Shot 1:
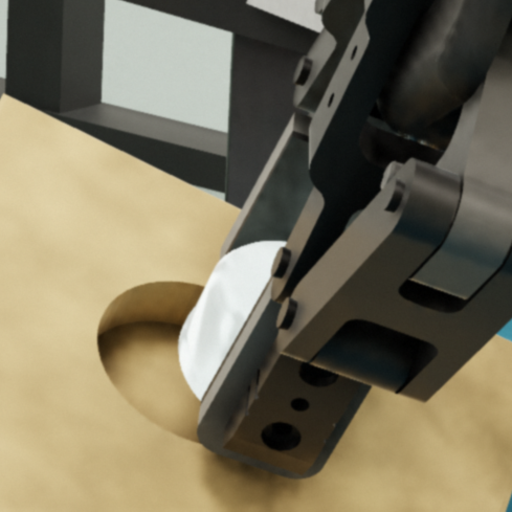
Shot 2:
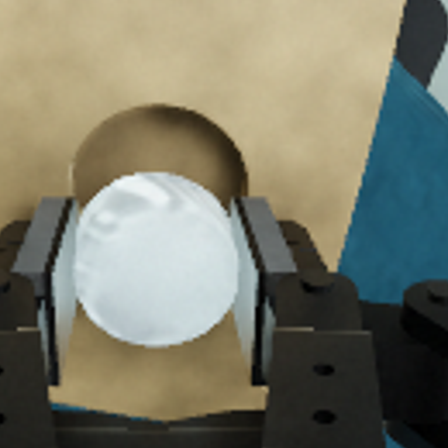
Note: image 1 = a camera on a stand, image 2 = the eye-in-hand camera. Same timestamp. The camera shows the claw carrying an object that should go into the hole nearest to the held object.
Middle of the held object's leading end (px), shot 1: (265, 373)
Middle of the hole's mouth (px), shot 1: (202, 363)
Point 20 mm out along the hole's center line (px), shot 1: (244, 283)
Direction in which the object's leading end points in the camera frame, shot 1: [-0.38, 0.68, 0.63]
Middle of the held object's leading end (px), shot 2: (154, 244)
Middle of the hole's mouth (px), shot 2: (158, 192)
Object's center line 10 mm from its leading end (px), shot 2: (154, 264)
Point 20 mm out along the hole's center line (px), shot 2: (158, 229)
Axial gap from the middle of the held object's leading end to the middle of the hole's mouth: 3.2 mm
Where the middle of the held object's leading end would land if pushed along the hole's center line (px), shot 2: (154, 238)
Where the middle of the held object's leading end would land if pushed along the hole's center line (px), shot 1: (258, 385)
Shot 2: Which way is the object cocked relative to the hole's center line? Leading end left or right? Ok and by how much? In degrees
0.4° right
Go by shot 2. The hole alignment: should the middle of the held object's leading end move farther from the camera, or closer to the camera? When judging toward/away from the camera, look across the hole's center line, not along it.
Closer
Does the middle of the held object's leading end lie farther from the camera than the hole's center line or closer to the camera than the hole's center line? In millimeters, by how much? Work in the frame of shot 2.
10.4 mm farther
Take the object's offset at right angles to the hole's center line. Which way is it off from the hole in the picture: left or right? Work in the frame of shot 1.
Right
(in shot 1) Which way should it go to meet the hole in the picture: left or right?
Left
